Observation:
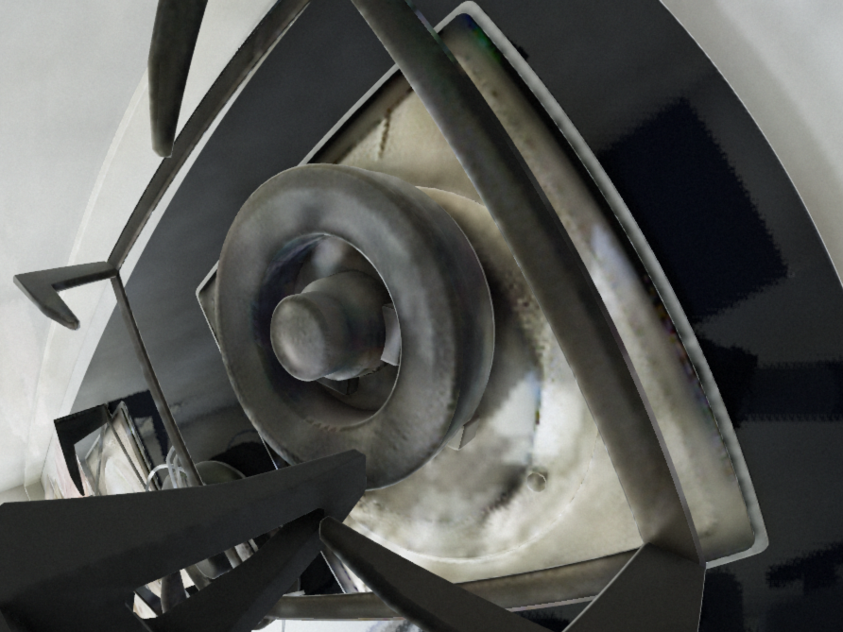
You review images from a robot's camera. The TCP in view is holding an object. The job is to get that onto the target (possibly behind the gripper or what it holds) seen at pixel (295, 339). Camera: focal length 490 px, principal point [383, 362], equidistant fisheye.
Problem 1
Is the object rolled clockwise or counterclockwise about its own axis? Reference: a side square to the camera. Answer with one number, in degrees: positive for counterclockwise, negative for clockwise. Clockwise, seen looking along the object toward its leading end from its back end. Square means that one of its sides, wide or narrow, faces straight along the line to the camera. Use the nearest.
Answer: 12.7

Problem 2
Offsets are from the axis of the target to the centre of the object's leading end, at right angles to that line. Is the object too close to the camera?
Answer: No.

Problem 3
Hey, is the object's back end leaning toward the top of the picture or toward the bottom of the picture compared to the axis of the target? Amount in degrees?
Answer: up, 0.4°

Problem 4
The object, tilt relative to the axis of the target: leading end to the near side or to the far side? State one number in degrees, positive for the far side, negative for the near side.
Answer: 1.2
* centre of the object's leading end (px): [277, 358]
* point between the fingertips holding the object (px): [531, 565]
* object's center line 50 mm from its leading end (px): [160, 394]
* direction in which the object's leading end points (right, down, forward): [0.58, -0.23, 0.78]
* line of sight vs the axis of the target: 48.8°
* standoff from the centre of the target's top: 3.7 mm
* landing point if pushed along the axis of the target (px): [284, 356]
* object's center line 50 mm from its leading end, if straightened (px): [159, 396]
